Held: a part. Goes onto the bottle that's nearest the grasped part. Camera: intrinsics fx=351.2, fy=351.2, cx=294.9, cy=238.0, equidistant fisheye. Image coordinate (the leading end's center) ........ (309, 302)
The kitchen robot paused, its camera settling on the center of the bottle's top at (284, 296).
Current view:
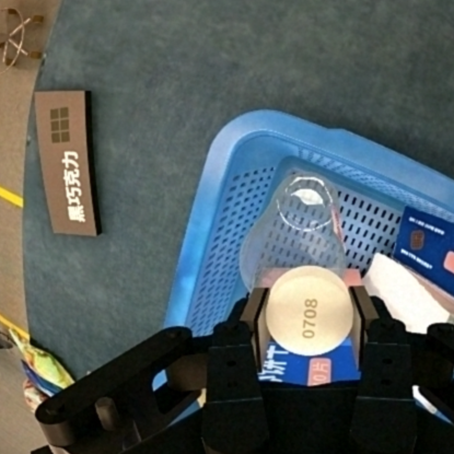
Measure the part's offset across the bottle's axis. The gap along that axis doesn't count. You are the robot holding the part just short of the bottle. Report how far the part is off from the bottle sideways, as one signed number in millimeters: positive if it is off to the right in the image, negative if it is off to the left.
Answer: +12 mm
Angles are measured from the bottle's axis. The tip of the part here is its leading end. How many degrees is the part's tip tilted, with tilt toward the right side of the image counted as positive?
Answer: -2.7°
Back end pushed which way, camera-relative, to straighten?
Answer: Away from the camera.
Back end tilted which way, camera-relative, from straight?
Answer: Toward the camera.
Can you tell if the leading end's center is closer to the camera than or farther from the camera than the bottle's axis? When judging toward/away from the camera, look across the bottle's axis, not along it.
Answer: closer
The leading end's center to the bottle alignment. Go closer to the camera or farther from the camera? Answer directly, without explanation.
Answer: farther
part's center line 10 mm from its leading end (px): (309, 312)
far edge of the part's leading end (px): (302, 337)
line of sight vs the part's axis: 23.7°
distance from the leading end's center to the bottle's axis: 12 mm
